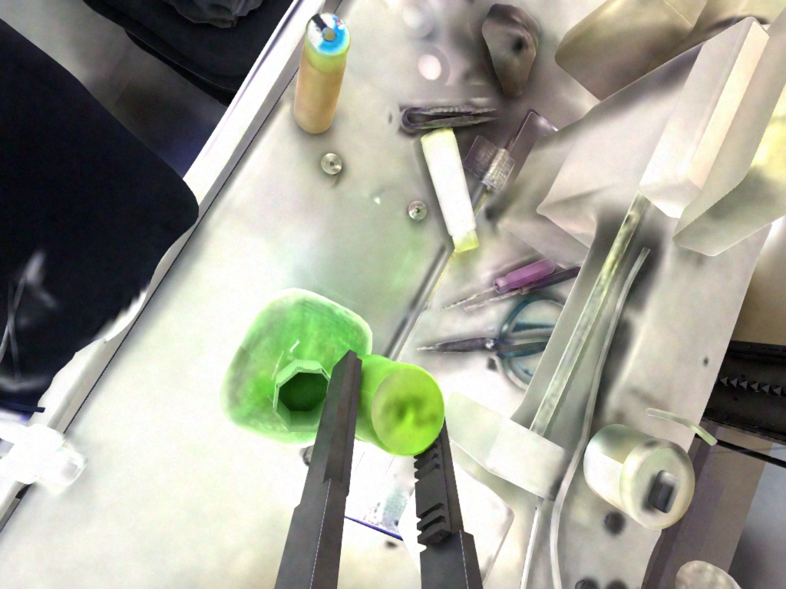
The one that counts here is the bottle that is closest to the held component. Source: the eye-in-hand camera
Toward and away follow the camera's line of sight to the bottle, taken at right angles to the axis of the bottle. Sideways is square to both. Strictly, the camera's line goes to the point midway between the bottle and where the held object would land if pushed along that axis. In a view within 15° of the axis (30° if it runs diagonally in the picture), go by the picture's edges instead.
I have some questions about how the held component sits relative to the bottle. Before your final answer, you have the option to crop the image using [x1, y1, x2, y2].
[230, 299, 520, 589]
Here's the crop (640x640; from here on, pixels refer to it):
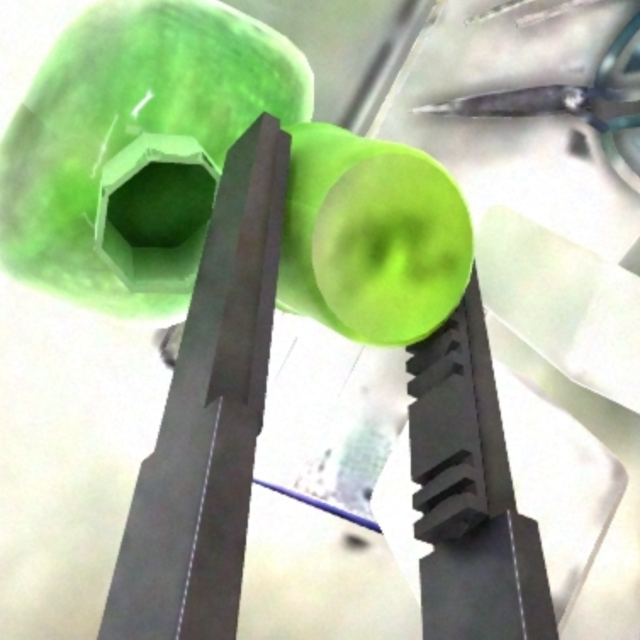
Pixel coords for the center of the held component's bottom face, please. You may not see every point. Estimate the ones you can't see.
x=310, y=215
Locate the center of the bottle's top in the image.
x=169, y=224
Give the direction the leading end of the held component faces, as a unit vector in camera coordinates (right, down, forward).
[-0.46, 0.16, 0.87]
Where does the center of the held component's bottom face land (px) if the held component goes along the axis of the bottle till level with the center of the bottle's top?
x=293, y=196
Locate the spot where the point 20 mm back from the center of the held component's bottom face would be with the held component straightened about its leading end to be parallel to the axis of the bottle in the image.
x=336, y=244
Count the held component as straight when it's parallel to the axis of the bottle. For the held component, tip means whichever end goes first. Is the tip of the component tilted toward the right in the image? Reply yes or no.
no
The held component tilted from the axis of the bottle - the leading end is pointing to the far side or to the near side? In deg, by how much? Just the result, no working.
2.8° to the far side
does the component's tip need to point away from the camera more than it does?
no
